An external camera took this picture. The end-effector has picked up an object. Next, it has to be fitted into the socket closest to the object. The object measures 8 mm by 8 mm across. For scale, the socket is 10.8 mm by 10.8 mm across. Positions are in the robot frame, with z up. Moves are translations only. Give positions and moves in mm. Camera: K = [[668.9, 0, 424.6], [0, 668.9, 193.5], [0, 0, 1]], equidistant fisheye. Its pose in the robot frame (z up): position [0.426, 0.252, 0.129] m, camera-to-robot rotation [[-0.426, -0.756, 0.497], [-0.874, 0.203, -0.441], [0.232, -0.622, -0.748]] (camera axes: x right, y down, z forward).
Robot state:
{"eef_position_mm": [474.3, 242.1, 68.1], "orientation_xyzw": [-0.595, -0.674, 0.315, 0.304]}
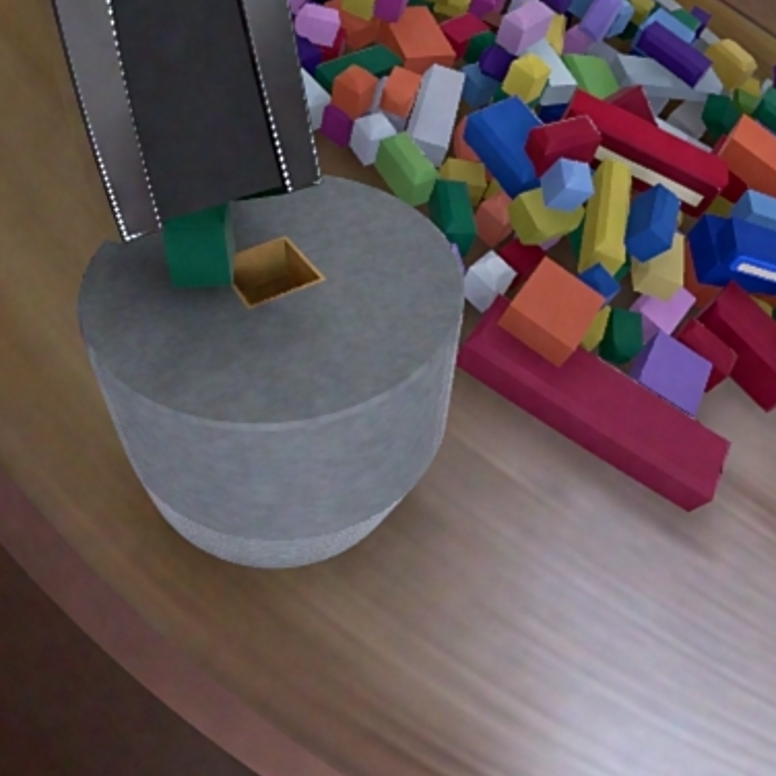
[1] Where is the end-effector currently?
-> [474.3, 242.1, 68.1]
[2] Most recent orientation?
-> [-0.595, -0.674, 0.315, 0.304]
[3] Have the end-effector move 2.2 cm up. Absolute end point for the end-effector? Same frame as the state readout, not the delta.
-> [474.3, 242.1, 90.1]
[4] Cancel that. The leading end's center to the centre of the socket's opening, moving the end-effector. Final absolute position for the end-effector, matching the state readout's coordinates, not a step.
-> [472.5, 233.4, 66.3]
